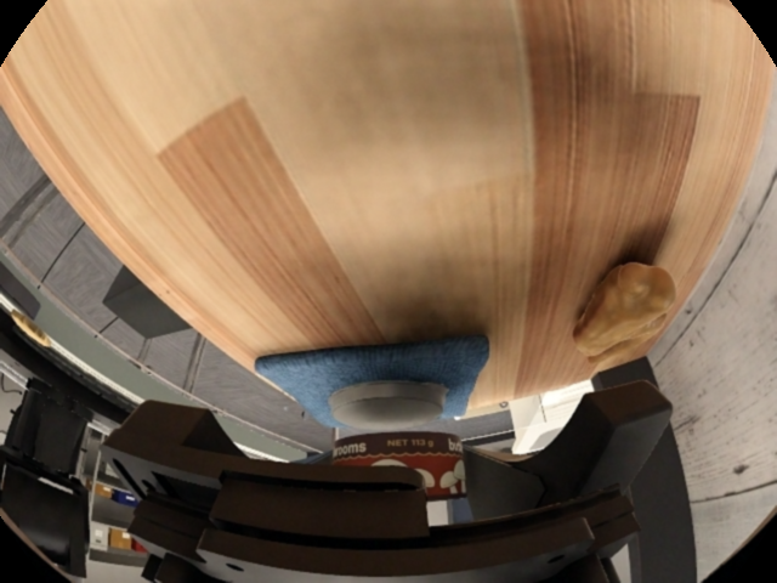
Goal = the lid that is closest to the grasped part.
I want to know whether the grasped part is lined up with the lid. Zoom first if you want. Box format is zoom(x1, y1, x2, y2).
zoom(270, 270, 530, 530)
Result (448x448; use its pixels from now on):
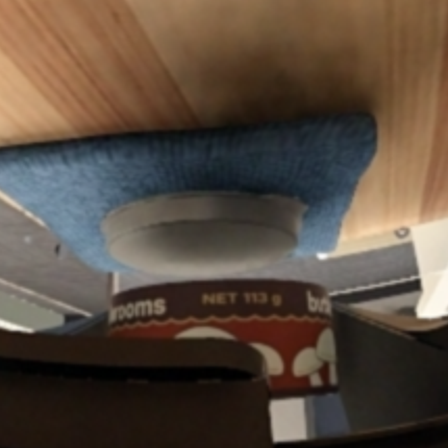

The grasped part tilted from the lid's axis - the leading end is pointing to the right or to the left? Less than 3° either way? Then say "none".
none

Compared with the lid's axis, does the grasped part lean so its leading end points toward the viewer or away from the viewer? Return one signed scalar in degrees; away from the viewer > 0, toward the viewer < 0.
0

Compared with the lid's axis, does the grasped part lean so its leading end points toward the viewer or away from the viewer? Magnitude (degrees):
0°

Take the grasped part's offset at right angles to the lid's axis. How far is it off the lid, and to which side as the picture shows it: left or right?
4.7 mm to the right

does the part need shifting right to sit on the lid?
no

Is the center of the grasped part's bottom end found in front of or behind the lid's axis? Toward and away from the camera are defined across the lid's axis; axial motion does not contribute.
In front
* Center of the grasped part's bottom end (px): (219, 304)
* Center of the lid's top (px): (202, 253)
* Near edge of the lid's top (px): (199, 220)
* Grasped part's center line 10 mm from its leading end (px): (220, 336)
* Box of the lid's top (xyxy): [106, 221, 299, 276]
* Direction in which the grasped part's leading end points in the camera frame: [-0.02, -0.77, 0.64]
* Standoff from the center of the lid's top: 18.7 mm
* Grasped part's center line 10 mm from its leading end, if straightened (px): (221, 336)
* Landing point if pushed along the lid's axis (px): (216, 246)
